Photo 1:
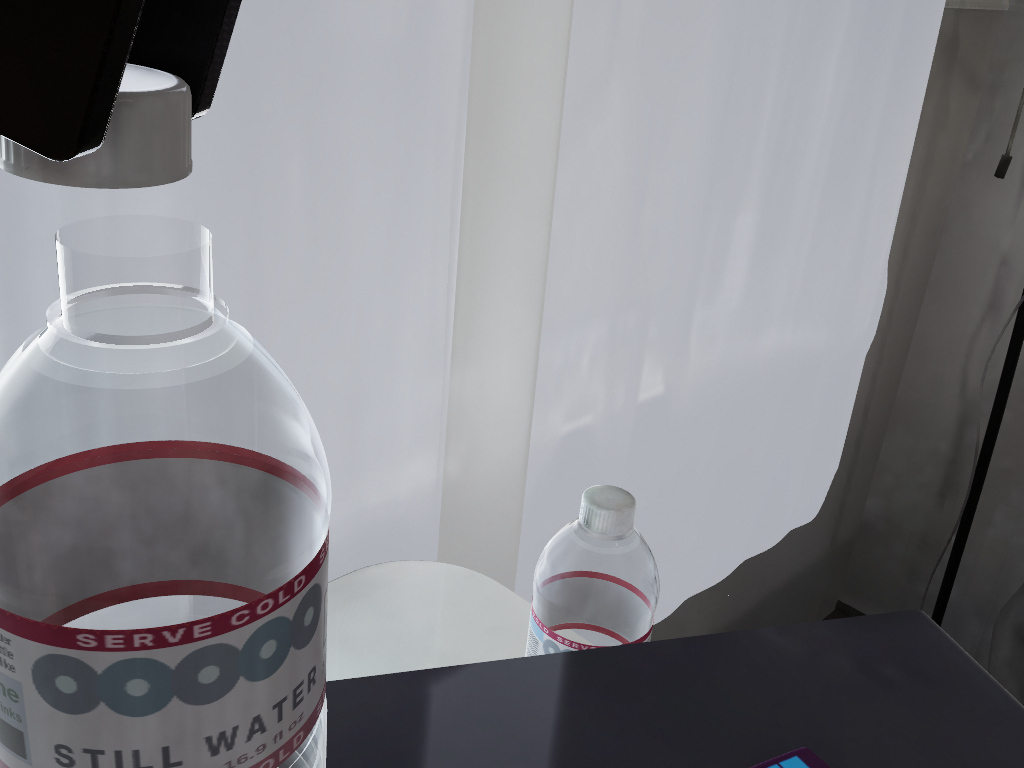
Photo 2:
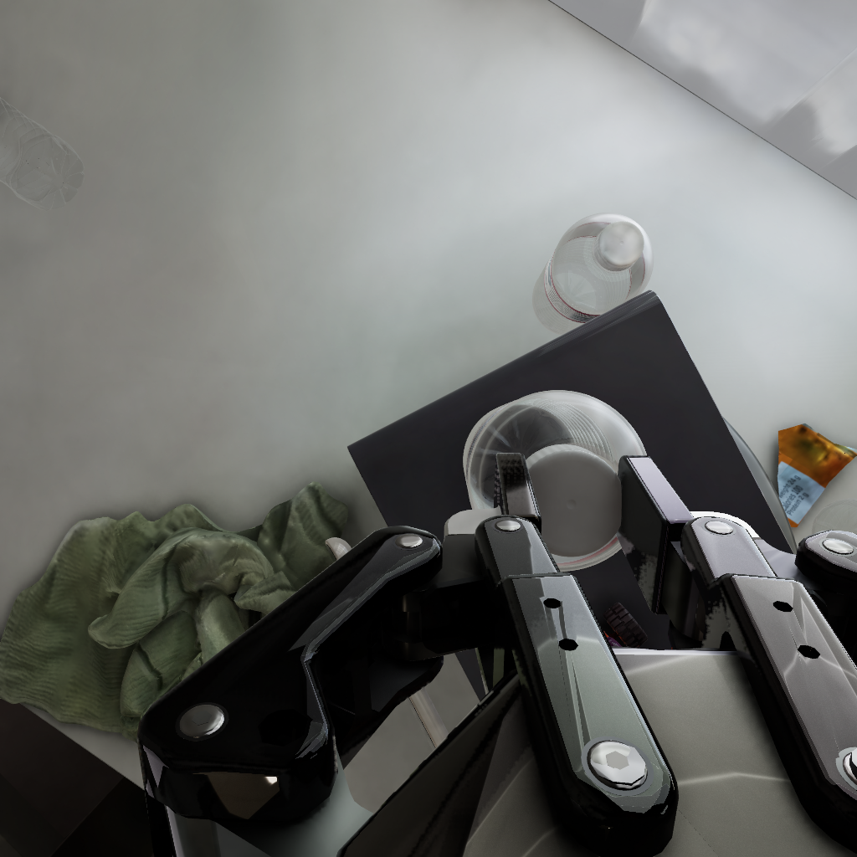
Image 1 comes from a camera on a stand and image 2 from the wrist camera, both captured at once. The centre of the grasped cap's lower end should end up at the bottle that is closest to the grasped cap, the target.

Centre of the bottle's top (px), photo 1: [139, 308]
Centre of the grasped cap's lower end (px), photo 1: [96, 162]
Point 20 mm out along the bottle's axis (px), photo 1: [133, 190]
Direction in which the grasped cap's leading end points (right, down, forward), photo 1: [-0.14, 0.90, 0.42]
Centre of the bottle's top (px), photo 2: [576, 490]
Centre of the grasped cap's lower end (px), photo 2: [563, 496]
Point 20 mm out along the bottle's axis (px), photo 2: [589, 498]
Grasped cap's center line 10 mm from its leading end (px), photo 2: [569, 502]
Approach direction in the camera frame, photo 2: [0.04, -0.02, 1.00]
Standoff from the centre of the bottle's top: 25.8 mm
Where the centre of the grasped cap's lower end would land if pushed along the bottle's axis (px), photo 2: [549, 485]
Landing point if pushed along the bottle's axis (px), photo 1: [106, 323]
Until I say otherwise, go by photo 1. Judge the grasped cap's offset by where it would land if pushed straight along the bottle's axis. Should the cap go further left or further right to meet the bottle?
right
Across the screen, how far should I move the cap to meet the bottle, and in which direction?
5.1 mm to the right
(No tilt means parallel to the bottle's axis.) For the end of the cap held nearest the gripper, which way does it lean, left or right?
right
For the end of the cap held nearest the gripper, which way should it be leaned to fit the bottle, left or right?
left
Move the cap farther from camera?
Yes
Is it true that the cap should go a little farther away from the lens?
Yes
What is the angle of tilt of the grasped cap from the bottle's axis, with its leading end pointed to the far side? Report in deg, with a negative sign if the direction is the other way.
1
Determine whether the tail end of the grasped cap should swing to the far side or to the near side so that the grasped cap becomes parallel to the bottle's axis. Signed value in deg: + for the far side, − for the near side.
1
